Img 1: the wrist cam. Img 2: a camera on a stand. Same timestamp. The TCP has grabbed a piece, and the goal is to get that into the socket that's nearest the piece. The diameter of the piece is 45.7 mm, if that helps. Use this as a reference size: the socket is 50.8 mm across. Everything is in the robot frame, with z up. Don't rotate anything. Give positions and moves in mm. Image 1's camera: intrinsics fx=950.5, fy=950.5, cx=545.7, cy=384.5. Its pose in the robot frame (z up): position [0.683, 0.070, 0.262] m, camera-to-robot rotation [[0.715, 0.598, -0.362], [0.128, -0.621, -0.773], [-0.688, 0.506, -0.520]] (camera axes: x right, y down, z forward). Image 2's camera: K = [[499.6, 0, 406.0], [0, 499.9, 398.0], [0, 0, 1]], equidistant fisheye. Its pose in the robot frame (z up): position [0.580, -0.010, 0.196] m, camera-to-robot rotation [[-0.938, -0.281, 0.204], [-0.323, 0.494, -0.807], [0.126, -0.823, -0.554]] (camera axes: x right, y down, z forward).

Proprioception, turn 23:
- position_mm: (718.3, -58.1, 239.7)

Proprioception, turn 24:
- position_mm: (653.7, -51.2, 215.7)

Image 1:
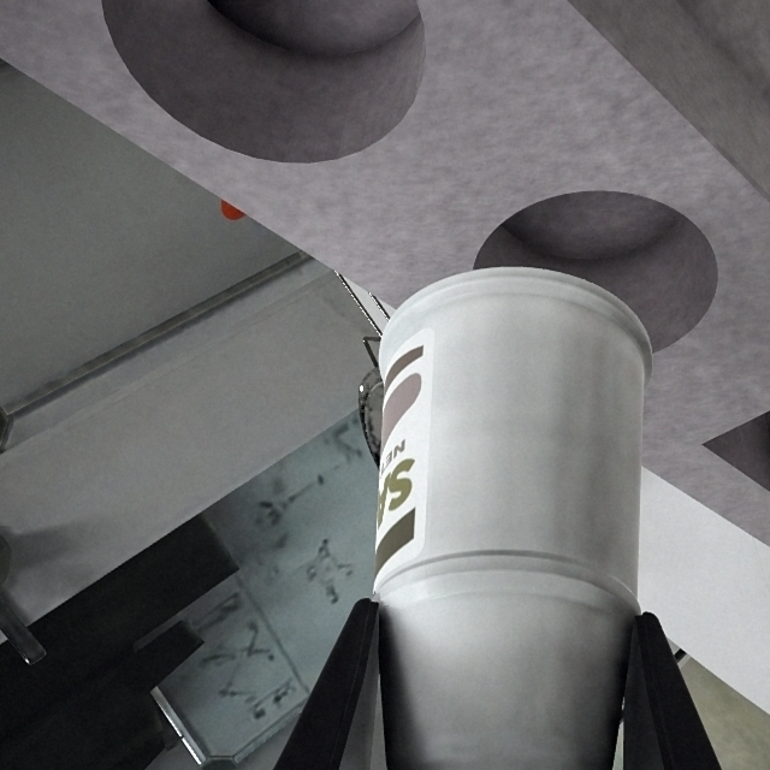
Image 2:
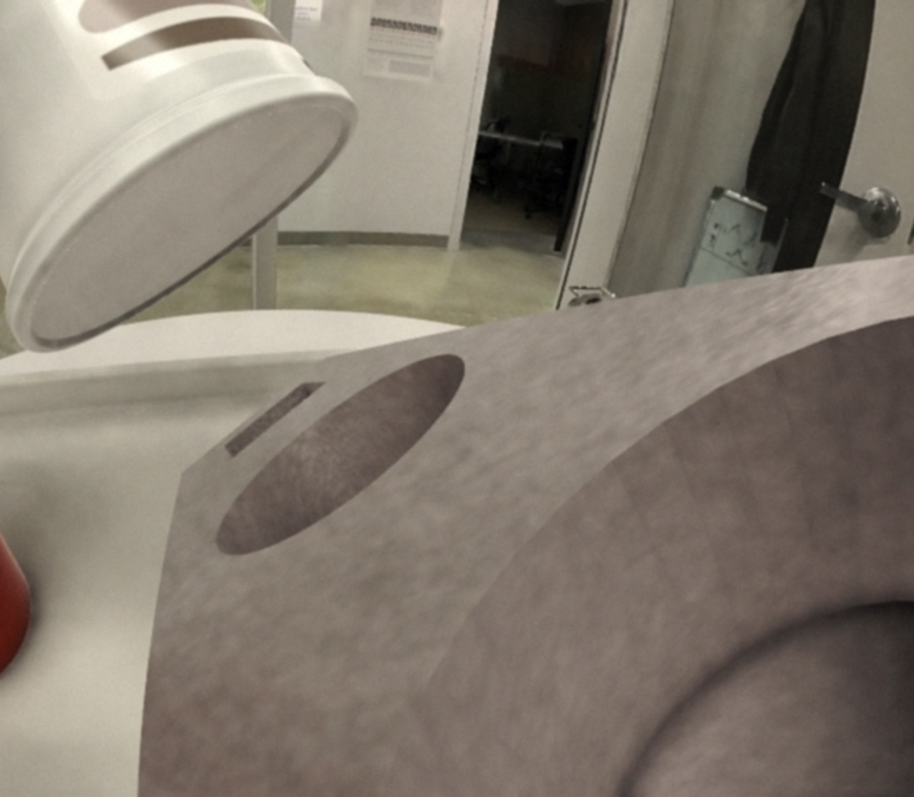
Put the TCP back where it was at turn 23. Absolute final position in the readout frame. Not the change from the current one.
(718.3, -58.1, 239.7)
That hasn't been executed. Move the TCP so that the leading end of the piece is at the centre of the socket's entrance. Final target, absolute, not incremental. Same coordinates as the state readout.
(641.6, -67.2, 178.3)
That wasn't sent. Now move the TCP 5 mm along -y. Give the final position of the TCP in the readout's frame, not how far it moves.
(653.7, -56.2, 215.7)
